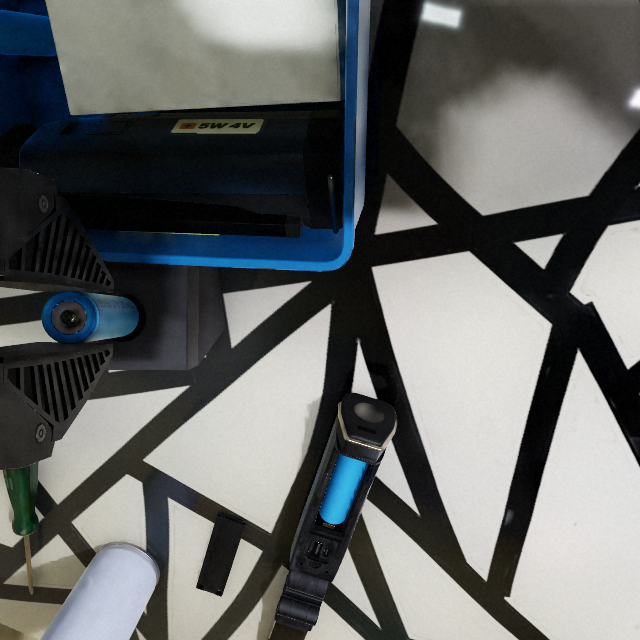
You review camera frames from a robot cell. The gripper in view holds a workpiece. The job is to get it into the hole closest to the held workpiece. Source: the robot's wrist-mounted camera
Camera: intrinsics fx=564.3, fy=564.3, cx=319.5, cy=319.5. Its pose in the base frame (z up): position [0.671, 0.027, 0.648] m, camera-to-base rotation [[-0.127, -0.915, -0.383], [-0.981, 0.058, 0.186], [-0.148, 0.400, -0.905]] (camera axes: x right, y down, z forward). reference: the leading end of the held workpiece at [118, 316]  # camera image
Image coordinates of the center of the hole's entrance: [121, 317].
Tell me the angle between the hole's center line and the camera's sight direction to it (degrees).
18 degrees

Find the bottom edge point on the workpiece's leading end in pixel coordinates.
[118, 336]

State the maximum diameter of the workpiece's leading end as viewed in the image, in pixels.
41 px

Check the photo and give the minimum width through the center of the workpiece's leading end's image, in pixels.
40 px

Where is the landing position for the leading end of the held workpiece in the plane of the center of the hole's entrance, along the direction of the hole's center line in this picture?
[129, 316]

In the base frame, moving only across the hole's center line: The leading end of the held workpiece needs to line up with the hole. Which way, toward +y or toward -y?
+y

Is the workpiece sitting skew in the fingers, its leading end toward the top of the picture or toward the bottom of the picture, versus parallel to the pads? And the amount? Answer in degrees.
0 degrees

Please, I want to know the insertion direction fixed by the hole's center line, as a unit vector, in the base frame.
[-0.37, 0.21, -0.90]

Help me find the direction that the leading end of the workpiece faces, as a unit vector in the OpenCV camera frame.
[-0.10, -0.01, 0.99]

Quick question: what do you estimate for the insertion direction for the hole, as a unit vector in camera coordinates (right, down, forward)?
[-0.03, -0.01, 1.00]

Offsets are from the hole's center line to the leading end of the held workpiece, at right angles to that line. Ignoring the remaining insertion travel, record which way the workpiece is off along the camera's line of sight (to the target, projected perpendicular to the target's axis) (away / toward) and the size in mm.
Toward, 4 mm

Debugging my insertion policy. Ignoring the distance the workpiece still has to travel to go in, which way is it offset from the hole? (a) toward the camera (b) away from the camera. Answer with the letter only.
a

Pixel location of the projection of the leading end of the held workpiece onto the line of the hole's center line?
[110, 317]

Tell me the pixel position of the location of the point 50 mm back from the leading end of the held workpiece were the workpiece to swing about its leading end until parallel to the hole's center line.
[73, 316]

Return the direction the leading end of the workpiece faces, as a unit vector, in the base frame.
[-0.36, 0.28, -0.89]

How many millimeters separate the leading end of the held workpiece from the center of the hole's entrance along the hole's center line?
16 mm

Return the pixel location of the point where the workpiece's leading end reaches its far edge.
[97, 316]

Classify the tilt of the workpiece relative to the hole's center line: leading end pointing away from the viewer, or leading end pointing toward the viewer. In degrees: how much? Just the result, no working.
Away, 4 degrees

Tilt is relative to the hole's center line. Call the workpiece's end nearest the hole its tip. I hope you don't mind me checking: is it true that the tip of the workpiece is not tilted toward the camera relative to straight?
Yes

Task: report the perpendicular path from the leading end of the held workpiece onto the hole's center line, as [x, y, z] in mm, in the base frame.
[0.2, 3.8, 0.8]

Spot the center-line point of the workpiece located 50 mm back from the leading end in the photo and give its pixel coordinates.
[84, 317]
